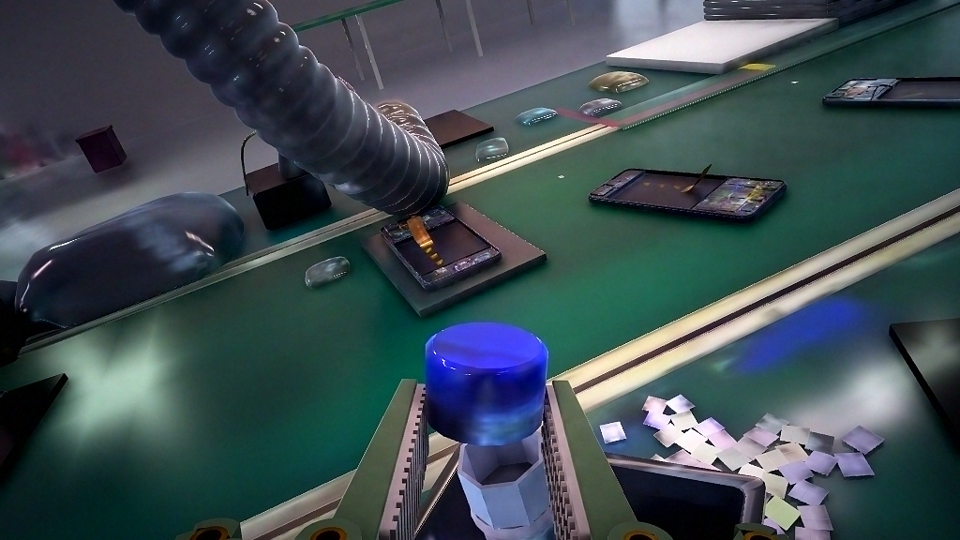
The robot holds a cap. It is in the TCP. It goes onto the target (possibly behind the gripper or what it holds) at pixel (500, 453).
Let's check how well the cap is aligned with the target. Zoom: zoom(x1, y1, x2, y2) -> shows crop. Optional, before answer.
zoom(290, 230, 600, 540)
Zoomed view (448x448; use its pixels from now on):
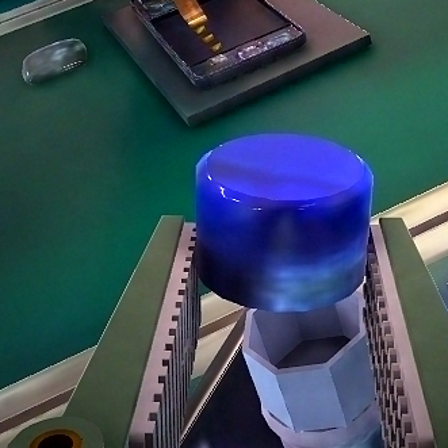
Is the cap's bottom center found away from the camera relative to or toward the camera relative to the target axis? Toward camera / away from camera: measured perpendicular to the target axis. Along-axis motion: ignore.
Toward
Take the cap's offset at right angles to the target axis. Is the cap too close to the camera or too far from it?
Too close
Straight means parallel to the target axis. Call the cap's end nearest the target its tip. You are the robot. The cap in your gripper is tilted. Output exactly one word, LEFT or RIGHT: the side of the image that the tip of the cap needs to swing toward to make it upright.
RIGHT
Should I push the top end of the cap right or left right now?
Left
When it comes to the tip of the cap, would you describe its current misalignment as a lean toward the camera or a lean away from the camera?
Toward
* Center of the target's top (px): (304, 322)
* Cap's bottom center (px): (280, 262)
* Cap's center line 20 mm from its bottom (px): (284, 171)
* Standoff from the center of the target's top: 21.1 mm
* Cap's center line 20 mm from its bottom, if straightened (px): (254, 183)
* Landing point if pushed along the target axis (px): (304, 338)
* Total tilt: 19°
